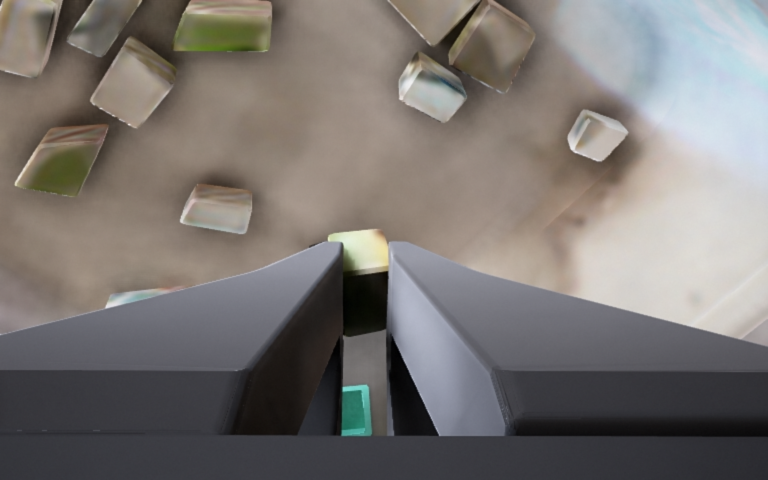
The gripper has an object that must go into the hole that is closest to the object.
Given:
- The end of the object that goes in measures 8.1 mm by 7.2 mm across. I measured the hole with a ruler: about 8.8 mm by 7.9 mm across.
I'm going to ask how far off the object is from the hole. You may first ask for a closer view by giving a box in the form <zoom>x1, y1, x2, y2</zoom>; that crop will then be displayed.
<zoom>200, 140, 540, 480</zoom>
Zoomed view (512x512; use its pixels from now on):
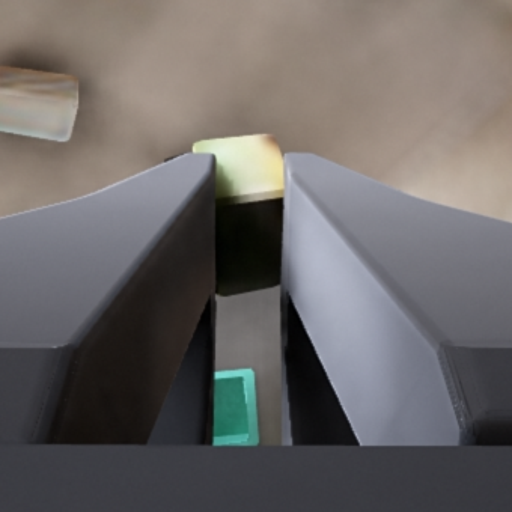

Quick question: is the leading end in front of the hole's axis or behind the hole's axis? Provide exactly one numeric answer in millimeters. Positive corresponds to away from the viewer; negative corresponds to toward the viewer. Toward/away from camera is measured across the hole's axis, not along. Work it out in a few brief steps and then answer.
Leading end at (241, 262), hole at (204, 412)
Gap along the axis ≈ 12.5 mm
Pushed straight in, it lands at (254, 363)
Its miss has a component of 40.2 px away from the viewer
Scale that way ≈ 7.34 px/mm
Offset = 40.2 / 7.34 = 5.5 mm
Final answer: +5.5

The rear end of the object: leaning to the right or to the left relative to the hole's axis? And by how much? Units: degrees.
right, 5°

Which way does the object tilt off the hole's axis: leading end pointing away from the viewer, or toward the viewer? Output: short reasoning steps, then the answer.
If it were straight, the object would be seen about 52° from end-on
It's seen about 41° from end-on
Its rear end leans 52 - 41 = 11° toward the viewer, so its leading end points away from the viewer
Final answer: away

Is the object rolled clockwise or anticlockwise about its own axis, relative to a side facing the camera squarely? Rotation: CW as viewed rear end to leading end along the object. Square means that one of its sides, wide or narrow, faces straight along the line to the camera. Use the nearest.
anticlockwise

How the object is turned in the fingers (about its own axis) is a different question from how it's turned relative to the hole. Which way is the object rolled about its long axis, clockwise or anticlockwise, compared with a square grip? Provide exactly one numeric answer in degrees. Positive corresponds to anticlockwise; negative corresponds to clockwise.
+12

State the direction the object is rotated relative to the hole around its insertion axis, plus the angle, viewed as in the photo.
counterclockwise, 9°
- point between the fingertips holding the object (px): (249, 221)
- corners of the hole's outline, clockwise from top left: (162, 383), (244, 374), (249, 442), (162, 451)
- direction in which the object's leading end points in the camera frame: [-0.02, 0.71, 0.70]
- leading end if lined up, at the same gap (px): (188, 309)
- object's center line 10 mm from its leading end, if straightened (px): (229, 173)
